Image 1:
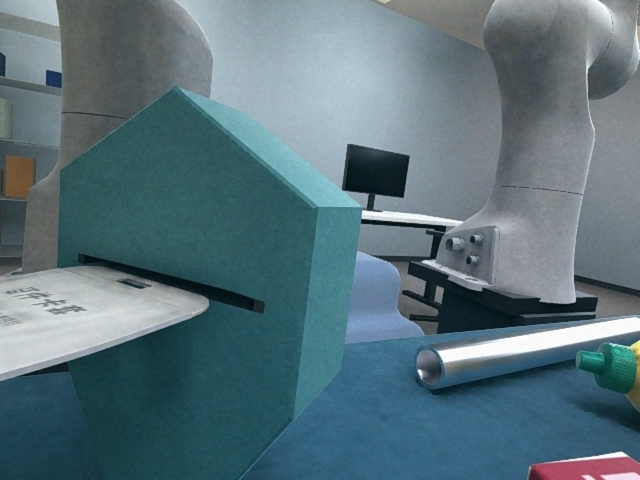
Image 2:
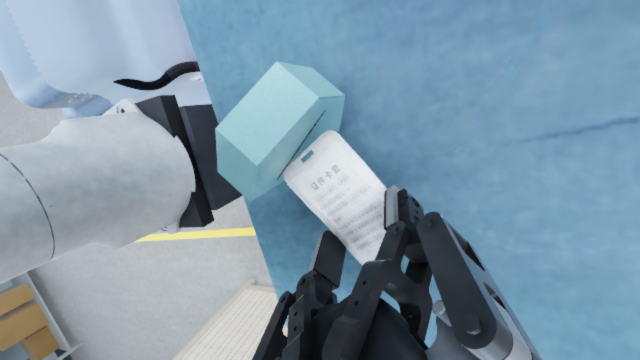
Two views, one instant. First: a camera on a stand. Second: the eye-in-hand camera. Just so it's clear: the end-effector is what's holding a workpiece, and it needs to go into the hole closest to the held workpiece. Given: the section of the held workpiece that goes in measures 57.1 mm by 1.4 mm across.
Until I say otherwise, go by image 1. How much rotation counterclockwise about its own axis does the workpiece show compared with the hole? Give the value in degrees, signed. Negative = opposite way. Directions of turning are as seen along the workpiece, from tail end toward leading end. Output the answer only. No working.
4

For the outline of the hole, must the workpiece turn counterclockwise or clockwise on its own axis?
clockwise

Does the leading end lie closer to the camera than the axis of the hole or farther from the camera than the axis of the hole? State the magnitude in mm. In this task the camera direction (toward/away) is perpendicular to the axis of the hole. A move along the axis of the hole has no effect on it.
0 mm

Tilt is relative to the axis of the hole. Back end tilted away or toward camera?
away

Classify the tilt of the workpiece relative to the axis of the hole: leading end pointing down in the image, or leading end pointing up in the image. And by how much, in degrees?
up, 1 degree

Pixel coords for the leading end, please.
(148, 280)

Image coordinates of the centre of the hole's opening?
(159, 278)

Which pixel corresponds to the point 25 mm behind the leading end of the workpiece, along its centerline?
(34, 307)

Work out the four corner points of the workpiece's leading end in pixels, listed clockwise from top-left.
(99, 265), (212, 297), (212, 301), (99, 268)

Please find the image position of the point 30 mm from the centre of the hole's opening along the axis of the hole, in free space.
(38, 304)

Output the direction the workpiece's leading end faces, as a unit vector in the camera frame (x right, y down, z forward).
[0.56, -0.13, 0.82]

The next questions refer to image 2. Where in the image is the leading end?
(302, 152)

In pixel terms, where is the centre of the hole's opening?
(298, 148)

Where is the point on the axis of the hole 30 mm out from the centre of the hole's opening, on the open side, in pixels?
(331, 177)

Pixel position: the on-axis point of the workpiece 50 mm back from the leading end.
(351, 205)

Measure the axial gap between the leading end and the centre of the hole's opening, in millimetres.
4 mm

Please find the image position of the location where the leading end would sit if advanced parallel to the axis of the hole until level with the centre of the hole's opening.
(298, 148)

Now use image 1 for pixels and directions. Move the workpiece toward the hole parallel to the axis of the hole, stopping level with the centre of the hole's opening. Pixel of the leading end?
(160, 278)

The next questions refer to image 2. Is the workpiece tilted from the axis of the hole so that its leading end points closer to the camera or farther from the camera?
closer
